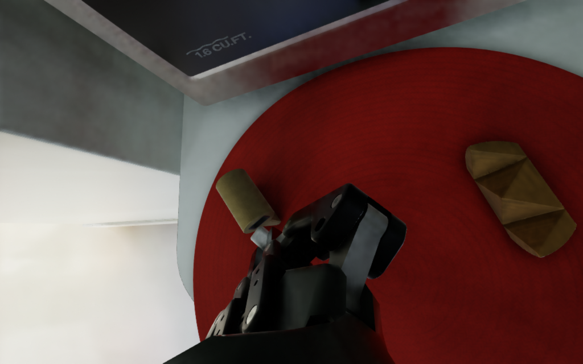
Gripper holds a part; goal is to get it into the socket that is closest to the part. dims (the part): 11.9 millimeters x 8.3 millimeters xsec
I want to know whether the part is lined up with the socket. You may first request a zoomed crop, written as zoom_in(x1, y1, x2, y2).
zoom_in(220, 190, 320, 290)
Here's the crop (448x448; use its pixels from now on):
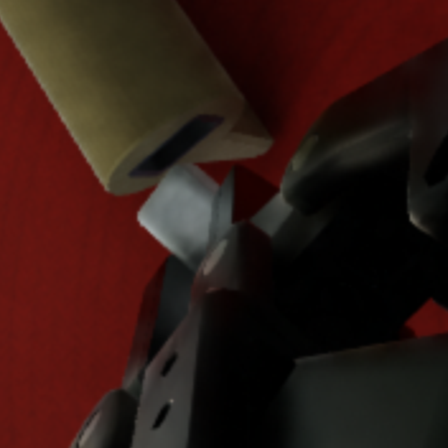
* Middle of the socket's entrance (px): (177, 146)
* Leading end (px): (162, 188)
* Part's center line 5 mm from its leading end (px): (184, 207)
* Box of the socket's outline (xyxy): [134, 120, 219, 171]
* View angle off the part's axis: 73.3°
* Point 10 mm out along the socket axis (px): (209, 194)
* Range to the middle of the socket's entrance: 19.3 cm
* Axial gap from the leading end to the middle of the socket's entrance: 5 mm
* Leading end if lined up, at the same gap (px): (191, 168)
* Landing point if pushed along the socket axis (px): (148, 166)
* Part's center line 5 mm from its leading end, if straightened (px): (178, 212)
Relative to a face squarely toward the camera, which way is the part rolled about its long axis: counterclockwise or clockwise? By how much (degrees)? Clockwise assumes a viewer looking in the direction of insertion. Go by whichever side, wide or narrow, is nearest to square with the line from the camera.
17.1° counterclockwise
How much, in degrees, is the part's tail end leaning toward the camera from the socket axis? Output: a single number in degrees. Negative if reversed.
1.0
